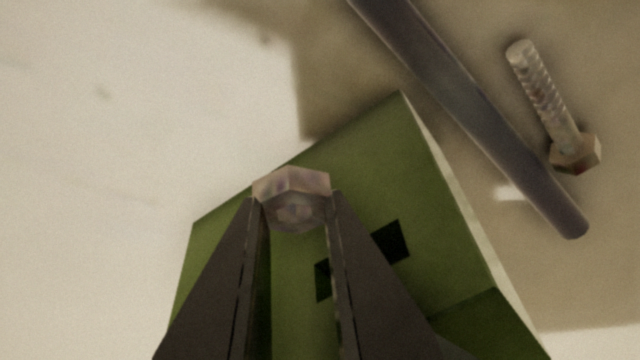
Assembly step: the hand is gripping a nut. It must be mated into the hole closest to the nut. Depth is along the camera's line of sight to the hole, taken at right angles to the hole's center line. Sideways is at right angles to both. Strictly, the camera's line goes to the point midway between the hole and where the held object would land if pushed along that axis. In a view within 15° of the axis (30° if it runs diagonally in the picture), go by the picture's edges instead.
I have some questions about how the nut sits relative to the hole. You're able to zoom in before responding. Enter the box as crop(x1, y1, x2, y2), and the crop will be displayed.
crop(250, 130, 480, 360)
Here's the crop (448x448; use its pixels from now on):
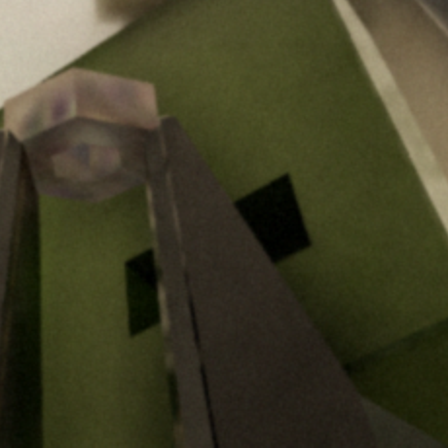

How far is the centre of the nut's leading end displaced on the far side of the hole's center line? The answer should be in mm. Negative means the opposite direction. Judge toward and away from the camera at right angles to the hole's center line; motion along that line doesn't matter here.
2.8

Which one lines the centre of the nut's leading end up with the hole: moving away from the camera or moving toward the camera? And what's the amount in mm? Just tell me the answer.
toward, 2.8 mm

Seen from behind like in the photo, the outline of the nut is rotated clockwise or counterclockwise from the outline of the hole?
clockwise

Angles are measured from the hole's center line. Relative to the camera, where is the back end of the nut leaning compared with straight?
Toward the camera

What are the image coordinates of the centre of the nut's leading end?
(126, 166)

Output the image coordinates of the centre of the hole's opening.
(209, 254)

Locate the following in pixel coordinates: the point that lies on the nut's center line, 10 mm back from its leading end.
(45, 112)

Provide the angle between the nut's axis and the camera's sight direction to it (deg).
42 degrees

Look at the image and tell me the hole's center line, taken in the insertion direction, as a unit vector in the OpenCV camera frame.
[0.58, 0.63, 0.51]

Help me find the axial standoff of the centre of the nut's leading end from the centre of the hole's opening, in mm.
9.7 mm

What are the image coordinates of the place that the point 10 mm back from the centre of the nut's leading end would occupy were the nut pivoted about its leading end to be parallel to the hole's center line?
(44, 83)

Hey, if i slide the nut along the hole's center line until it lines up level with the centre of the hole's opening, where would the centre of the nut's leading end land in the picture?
(195, 235)
